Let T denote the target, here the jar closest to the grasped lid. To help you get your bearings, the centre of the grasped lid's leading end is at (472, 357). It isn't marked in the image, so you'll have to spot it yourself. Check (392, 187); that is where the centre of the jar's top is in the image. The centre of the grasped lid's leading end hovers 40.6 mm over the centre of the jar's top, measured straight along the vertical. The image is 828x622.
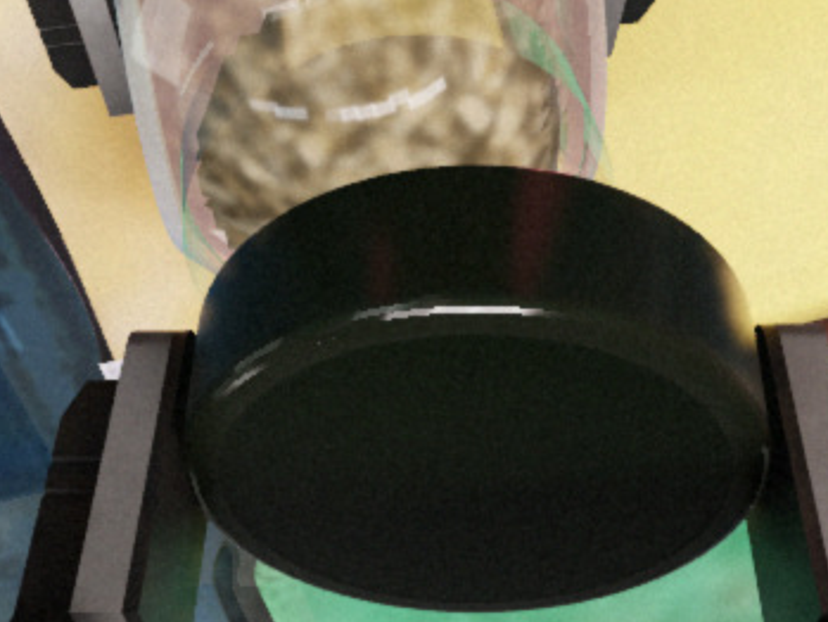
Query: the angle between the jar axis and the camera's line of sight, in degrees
34.7°
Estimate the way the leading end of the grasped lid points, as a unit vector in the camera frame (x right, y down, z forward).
[0.03, -0.80, 0.60]
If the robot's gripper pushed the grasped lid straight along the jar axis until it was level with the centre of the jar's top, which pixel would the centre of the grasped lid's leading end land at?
(421, 170)
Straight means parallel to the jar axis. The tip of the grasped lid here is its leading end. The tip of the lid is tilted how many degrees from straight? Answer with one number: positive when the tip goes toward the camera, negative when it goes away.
+9.6°
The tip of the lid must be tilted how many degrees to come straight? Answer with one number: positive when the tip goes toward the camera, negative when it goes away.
-9.6°
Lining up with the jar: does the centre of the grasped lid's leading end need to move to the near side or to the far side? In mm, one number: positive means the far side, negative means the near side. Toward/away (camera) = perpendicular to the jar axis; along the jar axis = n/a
2
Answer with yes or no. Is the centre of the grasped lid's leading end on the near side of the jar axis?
Yes
